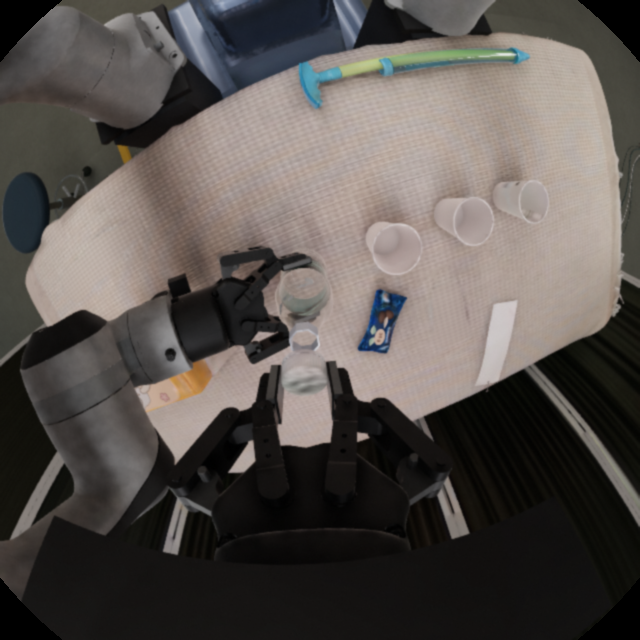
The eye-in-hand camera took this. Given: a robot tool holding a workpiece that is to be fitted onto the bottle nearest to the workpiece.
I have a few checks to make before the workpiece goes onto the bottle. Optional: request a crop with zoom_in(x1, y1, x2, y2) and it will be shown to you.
zoom_in(250, 300, 350, 400)
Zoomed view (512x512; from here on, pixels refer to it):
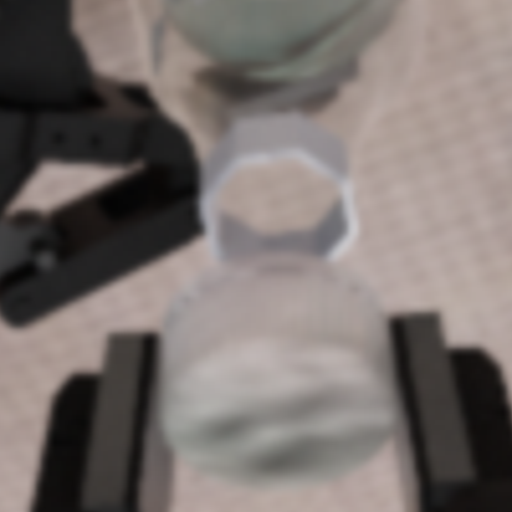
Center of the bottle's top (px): [278, 218]
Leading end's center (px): [275, 331]
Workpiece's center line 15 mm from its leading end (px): [279, 415]
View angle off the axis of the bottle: 32 degrees
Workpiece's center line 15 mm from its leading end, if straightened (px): [275, 398]
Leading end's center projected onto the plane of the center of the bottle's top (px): [275, 196]
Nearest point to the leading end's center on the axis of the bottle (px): [279, 355]
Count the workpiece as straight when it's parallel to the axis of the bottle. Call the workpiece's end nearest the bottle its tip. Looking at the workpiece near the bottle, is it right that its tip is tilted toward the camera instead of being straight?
Yes
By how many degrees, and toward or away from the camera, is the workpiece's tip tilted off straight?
12 degrees, toward the camera.
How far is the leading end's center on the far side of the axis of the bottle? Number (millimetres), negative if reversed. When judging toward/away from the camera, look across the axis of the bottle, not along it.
-4.2
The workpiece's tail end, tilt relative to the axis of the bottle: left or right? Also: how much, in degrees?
Right, 2 degrees
